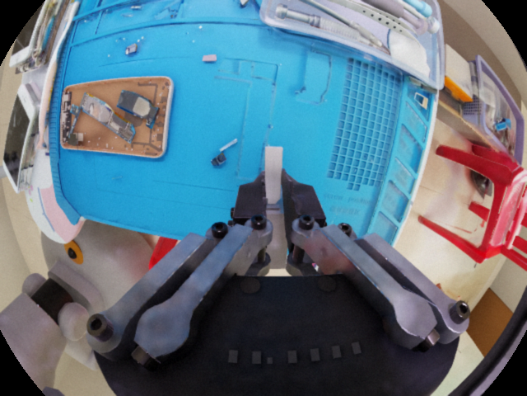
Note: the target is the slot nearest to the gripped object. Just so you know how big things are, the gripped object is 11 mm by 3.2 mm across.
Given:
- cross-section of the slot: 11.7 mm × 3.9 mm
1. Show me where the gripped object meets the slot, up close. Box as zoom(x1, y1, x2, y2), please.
zoom(230, 120, 330, 220)
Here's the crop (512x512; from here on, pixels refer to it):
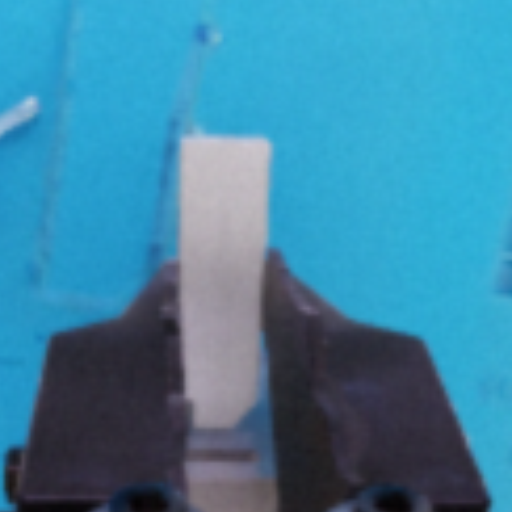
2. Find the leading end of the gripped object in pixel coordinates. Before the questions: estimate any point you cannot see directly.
(215, 425)
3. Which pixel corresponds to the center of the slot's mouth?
(213, 455)
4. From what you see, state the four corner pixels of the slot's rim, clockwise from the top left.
(166, 448), (257, 450), (260, 462), (167, 461)
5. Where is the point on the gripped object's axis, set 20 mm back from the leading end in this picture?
(221, 279)
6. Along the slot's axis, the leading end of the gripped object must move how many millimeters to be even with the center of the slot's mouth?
1.4 mm
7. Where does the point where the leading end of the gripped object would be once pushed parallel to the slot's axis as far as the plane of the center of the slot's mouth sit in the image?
(215, 435)
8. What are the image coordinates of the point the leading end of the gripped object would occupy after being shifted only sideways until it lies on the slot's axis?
(213, 445)
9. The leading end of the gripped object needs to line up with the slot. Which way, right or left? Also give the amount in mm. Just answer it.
0.1 mm left
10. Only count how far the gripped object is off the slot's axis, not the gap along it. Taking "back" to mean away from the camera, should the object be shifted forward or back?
forward
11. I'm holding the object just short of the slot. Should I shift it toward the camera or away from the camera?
I should shift it toward the camera.
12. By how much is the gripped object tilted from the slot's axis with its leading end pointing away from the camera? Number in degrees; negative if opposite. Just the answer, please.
0
